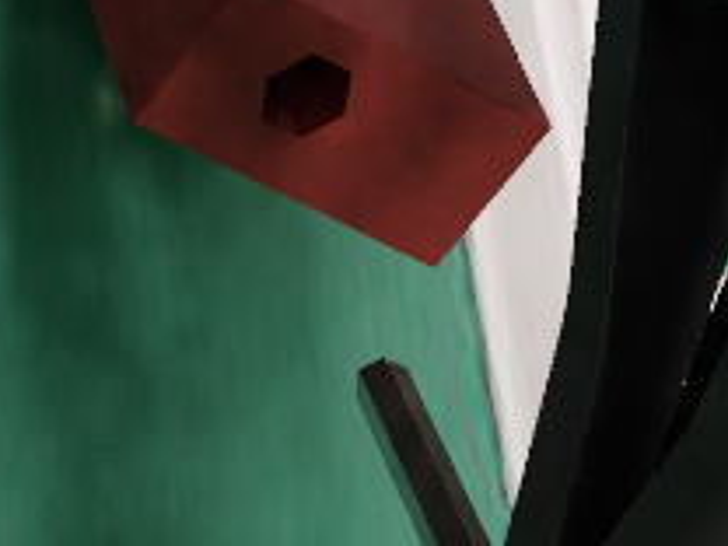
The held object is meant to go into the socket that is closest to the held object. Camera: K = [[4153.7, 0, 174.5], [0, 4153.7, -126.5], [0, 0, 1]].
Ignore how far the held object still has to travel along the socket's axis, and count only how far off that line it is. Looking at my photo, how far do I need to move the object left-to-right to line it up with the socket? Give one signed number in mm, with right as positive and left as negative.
+3.3 mm
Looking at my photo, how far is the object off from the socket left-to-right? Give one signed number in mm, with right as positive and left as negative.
-3.3 mm
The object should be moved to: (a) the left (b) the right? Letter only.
b
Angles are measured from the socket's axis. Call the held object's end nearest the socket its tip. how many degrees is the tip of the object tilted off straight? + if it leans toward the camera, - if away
-9°
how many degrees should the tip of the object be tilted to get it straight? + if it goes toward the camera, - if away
+9°
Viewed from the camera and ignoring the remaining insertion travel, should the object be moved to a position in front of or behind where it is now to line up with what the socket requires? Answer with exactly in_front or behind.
in_front
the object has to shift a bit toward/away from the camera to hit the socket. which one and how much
toward, 9.0 mm
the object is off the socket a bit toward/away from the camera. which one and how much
away, 9.0 mm
